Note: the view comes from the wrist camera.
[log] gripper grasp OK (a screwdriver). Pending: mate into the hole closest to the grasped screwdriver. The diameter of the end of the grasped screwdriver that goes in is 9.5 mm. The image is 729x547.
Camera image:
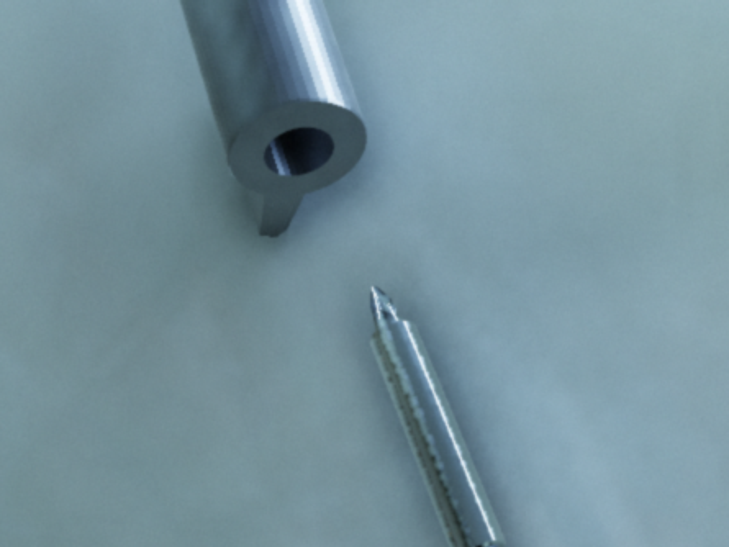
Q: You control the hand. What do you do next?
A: Swing the screwdriver's rear end 3° left and 7° away from the camera, pivoting on its leading end. Move the screwdriver 5.7 mm left and 7.0 mm towards the camera. Then slide it straight in.

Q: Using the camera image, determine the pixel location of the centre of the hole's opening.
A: (299, 152)

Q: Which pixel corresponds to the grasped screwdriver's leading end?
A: (373, 287)

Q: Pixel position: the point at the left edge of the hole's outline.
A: (264, 163)

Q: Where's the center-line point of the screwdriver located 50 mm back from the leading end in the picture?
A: (463, 515)

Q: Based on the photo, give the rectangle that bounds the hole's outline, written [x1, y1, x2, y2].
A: [263, 127, 334, 175]

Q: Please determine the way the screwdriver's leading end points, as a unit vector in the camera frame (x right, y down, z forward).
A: [-0.34, -0.87, 0.34]

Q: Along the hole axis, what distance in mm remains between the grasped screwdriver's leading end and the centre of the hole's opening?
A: 28.7 mm

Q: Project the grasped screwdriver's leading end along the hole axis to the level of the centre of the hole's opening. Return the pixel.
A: (333, 165)
